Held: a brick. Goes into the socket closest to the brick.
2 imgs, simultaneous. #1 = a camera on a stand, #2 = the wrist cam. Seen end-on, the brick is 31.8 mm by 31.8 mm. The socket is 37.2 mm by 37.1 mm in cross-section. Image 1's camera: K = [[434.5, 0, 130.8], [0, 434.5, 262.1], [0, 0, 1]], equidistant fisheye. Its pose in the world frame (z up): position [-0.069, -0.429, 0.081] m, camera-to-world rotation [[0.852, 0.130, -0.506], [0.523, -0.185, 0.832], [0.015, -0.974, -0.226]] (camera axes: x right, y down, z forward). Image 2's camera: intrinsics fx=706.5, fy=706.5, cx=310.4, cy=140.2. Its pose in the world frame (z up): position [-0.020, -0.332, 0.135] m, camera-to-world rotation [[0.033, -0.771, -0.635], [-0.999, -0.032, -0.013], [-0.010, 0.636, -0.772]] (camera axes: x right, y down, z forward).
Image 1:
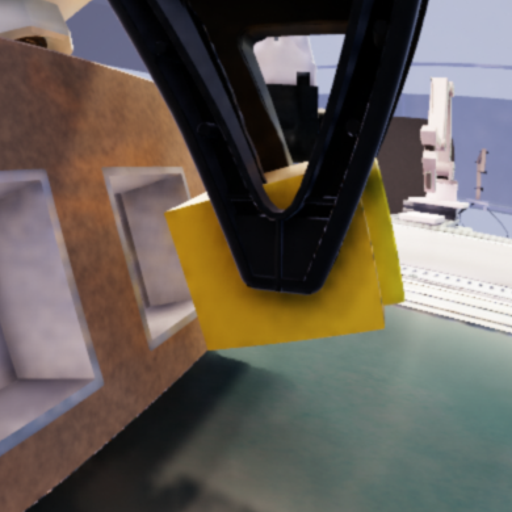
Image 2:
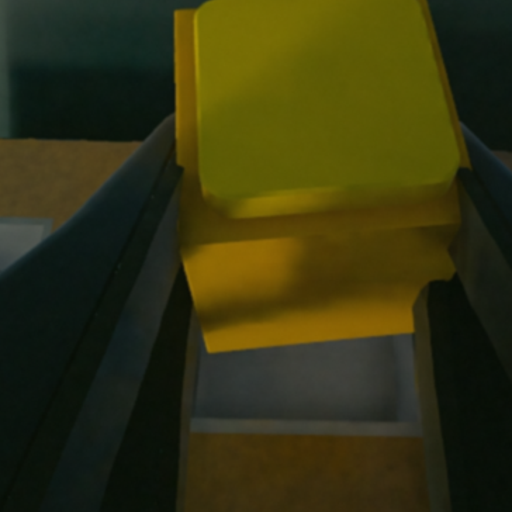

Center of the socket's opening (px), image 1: (169, 245)
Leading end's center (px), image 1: (212, 261)
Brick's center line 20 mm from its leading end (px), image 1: (291, 244)
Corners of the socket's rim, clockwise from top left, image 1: (108, 175), (181, 173), (212, 296), (152, 340)
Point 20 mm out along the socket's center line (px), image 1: (242, 228)
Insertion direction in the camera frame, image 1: [-0.81, 0.18, 0.55]
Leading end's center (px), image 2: (304, 243)
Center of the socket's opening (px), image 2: (299, 303)
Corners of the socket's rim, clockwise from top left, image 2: (199, 201), (403, 206), (417, 422), (175, 417)
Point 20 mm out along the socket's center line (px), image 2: (301, 255)
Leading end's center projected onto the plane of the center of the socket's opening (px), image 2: (303, 269)
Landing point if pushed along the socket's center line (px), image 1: (174, 268)

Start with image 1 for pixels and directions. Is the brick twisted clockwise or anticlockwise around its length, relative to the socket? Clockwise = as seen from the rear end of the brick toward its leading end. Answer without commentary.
Anticlockwise

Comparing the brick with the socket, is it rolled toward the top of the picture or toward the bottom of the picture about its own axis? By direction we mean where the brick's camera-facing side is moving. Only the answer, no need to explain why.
Down

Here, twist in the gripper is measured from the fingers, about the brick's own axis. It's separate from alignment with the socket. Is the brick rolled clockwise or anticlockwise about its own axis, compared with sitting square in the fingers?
Anticlockwise

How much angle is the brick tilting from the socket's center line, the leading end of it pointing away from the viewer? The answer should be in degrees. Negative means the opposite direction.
1

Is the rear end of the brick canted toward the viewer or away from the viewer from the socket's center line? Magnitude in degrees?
1° toward

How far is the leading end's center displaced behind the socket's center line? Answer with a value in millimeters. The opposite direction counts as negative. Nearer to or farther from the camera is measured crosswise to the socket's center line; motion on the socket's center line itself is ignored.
0.1

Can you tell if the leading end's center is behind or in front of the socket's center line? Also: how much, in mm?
0.1 mm behind

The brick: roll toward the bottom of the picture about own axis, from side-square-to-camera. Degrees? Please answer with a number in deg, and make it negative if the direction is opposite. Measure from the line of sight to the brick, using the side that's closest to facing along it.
14
